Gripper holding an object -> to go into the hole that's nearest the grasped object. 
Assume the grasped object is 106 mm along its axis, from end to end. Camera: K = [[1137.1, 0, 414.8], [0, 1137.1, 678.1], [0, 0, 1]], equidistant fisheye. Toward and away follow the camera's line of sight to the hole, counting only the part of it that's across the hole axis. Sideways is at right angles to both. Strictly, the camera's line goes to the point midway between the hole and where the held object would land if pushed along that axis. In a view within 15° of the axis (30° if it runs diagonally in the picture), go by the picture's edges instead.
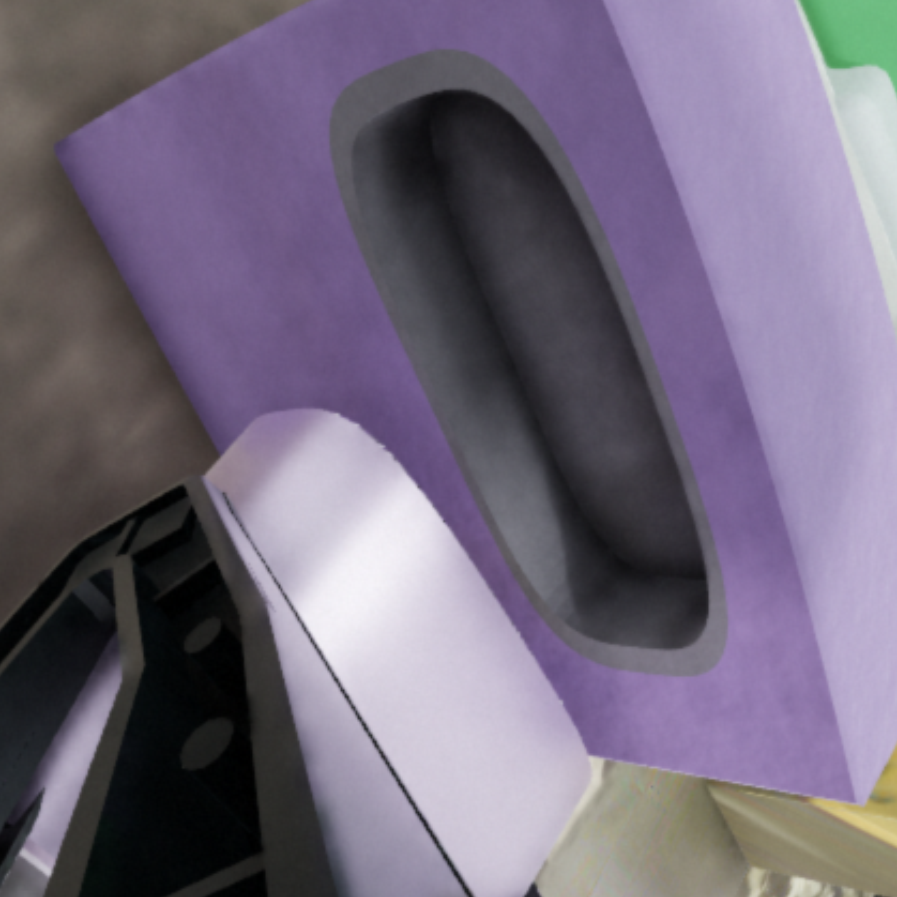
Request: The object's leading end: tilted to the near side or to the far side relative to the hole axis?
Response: Near side

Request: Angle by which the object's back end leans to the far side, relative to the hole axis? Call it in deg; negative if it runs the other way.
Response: 4

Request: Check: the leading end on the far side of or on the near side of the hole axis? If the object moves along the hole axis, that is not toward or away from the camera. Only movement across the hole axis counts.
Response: Far side

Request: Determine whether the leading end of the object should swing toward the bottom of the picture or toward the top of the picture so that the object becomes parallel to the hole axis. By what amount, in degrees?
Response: 8° down

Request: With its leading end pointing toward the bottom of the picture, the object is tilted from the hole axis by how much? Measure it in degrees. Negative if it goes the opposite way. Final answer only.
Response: -8
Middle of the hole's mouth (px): [537, 397]
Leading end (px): [442, 608]
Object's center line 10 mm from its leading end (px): [389, 684]
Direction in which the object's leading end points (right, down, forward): [0.52, -0.75, 0.42]
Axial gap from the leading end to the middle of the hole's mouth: 9 mm
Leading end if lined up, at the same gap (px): [481, 449]
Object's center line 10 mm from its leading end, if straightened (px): [380, 672]
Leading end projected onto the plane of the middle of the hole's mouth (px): [492, 556]
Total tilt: 9°
